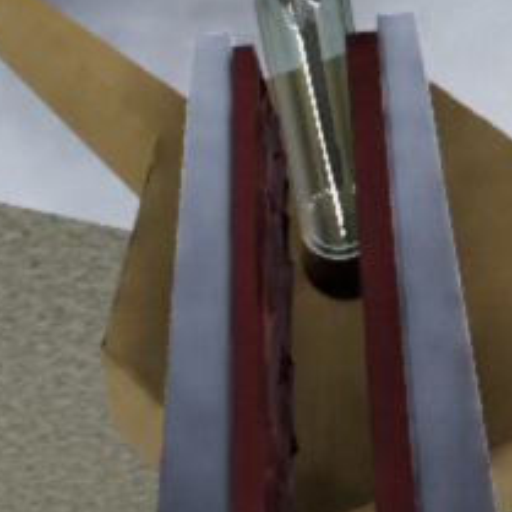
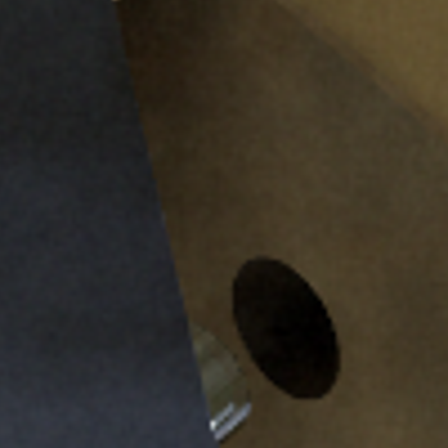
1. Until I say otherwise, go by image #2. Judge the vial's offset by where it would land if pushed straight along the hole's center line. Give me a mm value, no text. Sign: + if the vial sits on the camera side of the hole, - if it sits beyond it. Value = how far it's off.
0.8
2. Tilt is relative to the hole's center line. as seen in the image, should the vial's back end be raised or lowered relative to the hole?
it should be raised.
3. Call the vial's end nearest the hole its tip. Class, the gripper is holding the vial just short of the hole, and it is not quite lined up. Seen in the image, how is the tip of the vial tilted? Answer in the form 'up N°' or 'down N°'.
up 9.6°
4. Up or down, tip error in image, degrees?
Up 9.6°
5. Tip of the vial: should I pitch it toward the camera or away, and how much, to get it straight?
Toward, 5.6°
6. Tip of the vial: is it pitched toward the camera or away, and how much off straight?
Away, 5.6°
